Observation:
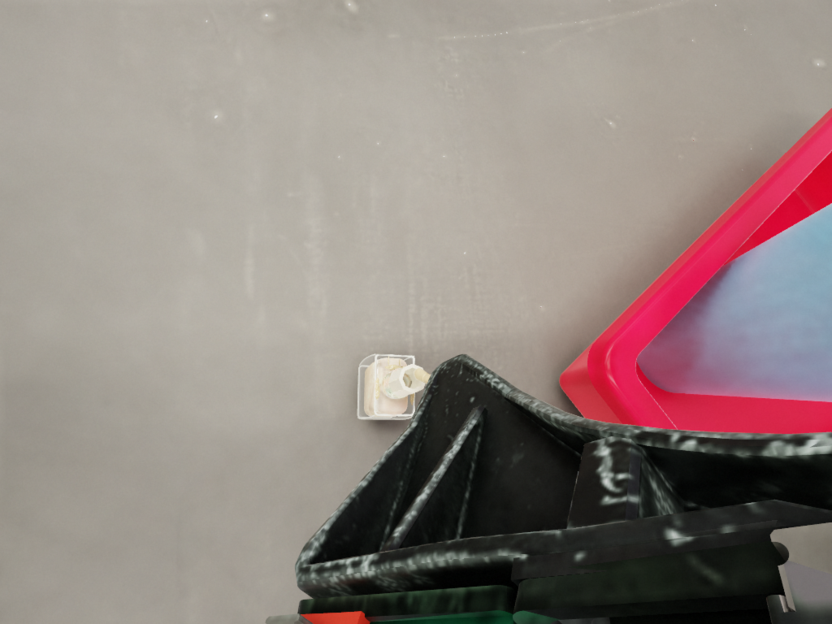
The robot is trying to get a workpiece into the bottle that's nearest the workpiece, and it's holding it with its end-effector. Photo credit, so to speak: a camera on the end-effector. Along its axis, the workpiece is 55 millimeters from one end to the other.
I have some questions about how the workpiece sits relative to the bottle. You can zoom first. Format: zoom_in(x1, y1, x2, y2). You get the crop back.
zoom_in(380, 320, 480, 420)
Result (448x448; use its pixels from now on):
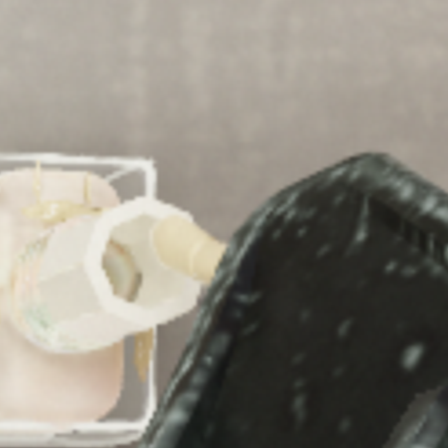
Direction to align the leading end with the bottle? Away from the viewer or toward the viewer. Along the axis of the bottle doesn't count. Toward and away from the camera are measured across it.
Toward
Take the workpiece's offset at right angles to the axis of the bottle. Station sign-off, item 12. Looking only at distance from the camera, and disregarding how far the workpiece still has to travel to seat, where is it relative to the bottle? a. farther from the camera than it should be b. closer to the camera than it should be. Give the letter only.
a
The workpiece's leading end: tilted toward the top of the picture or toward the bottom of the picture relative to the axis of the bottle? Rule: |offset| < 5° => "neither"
Up
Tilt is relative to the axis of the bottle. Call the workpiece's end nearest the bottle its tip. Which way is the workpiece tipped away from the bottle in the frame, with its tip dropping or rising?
rising
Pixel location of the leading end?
[159, 234]
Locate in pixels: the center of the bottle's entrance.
[146, 261]
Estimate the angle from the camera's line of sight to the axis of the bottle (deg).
18°
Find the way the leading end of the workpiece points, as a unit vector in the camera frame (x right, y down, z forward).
[-0.41, -0.12, 0.91]
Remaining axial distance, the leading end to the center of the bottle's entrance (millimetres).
3.2 mm
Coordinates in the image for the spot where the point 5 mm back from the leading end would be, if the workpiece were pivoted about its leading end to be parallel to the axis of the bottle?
[177, 227]
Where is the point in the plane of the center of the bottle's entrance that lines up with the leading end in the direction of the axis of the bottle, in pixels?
[148, 238]
